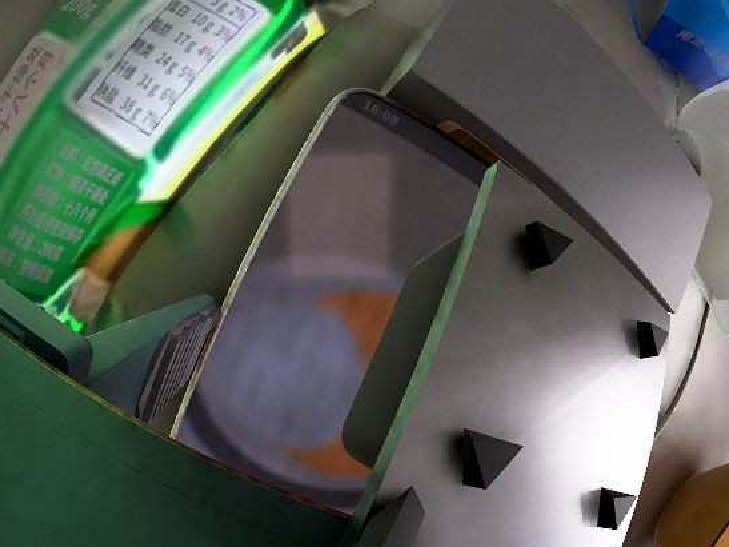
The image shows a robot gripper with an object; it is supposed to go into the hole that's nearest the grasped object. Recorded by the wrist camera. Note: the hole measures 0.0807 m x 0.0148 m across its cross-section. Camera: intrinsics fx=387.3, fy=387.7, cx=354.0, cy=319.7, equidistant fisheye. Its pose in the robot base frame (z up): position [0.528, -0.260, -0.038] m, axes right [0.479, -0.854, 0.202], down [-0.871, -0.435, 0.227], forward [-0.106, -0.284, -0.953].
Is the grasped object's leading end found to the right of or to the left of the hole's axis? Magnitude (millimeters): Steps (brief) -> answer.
Leading end at [459, 144], hole at [544, 208]
Gap along the axis ≈ 0.4 mm
Pushed straight in, it lands at [460, 143]
Its miss has a component of 103.7 px left
Scale that way ≈ 3.23 px/mm
Offset = 103.7 / 3.23 = 32.1 mm
So: left, 32.1 mm
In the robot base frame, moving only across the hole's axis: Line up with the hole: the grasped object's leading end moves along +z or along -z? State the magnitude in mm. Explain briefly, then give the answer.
Move right ≈ 32.2 mm, along [0.00, -0.90, 0.44]
Move to the far side ≈ 14.3 mm, along [0.00, -0.44, -0.90]
z: 32.2 × 0.44 + 14.3 × -0.9 = 1.3 mm
So: +z, 1.3 mm
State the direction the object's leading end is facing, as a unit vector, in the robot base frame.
[0.99, 0.01, 0.11]
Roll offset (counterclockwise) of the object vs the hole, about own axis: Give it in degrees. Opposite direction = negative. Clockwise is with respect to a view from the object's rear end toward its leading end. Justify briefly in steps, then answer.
Across its leading end, its midline runs from [362, 86] to [542, 205]
Matched to the hole, that would run from [363, 83] to [537, 204]
So it's rolled about 6° counterclockwise
So: 6
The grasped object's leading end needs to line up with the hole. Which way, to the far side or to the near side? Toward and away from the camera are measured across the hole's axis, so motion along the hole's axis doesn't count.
far side
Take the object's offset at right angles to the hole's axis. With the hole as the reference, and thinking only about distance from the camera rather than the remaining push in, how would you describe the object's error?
Closer to the camera than the target
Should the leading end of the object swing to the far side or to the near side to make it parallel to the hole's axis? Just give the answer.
far side
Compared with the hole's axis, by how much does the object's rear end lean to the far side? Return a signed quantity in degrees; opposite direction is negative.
6
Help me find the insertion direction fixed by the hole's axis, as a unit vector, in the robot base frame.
[1.00, 0.00, 0.00]
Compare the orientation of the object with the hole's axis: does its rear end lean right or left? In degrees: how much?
left, 2 degrees
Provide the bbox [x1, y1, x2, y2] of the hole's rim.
[438, 127, 623, 272]
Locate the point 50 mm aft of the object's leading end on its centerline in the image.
[377, 288]
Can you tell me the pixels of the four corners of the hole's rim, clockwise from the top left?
[438, 137], [460, 127], [623, 272], [595, 267]
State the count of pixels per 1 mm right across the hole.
3.0
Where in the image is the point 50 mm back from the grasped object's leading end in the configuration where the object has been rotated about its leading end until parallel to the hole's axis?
[379, 291]
